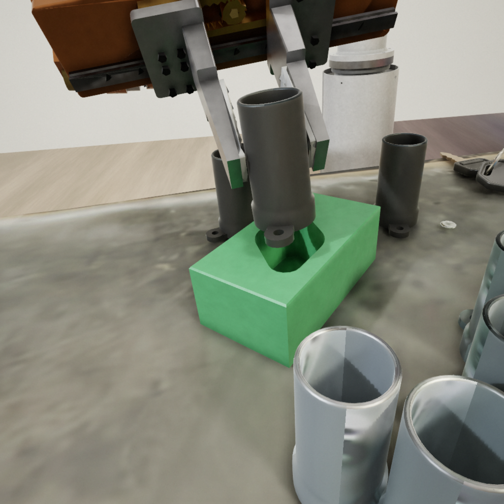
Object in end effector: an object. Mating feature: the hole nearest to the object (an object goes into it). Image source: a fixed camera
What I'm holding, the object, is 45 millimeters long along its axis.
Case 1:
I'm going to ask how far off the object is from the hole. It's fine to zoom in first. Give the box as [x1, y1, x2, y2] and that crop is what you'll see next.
[90, 50, 390, 350]
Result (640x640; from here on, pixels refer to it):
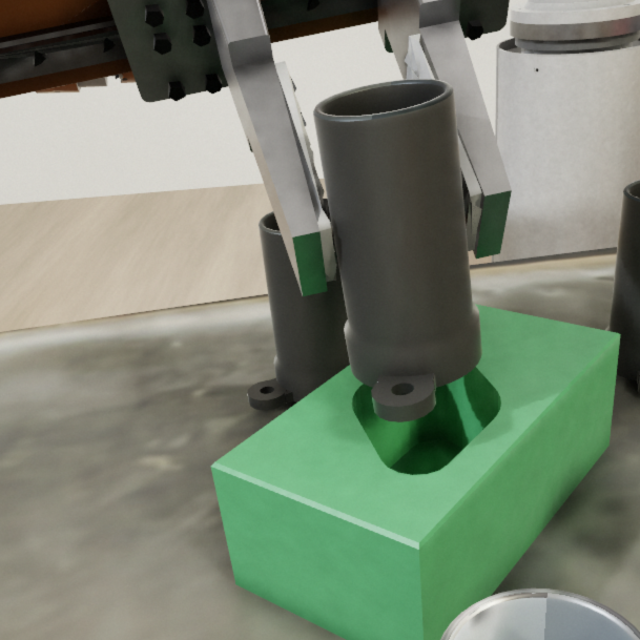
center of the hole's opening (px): (425, 400)
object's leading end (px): (415, 356)
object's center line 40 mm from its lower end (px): (386, 130)
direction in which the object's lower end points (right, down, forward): [0.16, 0.82, 0.55]
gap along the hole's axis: 1.0 cm
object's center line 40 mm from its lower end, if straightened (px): (405, 126)
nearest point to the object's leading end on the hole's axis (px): (423, 354)
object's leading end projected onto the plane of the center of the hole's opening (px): (417, 402)
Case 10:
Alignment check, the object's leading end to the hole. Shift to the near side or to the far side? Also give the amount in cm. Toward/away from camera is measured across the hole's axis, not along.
far side, 0.1 cm
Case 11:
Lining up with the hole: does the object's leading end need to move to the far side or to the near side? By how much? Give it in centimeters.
far side, 0.1 cm
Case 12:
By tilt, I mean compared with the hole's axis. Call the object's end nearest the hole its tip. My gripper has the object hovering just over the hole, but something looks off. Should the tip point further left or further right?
Further left.
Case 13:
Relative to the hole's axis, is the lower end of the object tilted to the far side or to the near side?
far side
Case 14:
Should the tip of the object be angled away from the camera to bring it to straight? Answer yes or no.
no
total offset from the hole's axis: 0.2 cm
